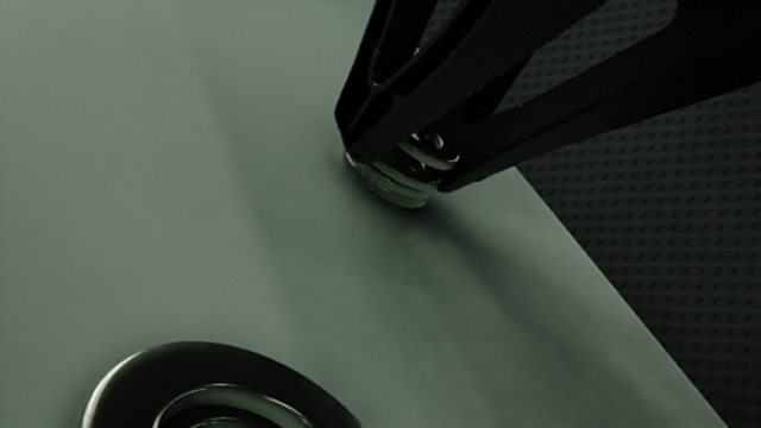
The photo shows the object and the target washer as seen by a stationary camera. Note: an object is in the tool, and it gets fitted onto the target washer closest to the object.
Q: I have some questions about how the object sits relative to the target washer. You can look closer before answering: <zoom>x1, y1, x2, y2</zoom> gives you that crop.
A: <zoom>340, 80, 510, 250</zoom>
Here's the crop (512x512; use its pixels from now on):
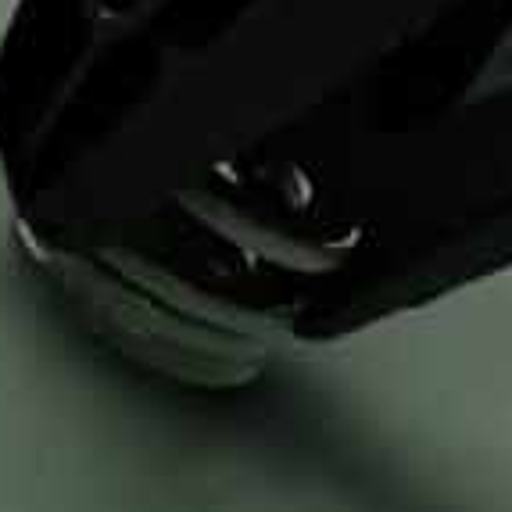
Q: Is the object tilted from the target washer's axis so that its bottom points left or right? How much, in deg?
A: Left, 4.7°
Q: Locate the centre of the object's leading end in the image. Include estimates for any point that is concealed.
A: (223, 169)
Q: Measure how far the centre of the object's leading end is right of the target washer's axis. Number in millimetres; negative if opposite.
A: 0.4
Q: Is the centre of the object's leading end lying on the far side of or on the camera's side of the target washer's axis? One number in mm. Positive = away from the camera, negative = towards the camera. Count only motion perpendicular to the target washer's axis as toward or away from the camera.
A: -0.5
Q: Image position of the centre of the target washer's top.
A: (183, 220)
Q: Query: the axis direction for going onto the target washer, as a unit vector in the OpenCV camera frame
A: [-0.51, 0.77, 0.39]
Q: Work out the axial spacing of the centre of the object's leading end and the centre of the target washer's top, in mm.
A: 4.7 mm
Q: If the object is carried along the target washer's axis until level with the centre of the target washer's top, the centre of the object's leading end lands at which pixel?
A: (186, 226)
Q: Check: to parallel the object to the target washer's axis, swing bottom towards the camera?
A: Yes
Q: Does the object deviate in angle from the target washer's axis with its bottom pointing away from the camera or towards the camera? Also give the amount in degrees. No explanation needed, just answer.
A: Away, 2.9°
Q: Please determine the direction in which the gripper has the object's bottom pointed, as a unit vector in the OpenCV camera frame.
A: [-0.56, 0.70, 0.44]
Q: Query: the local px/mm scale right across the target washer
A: 15.2
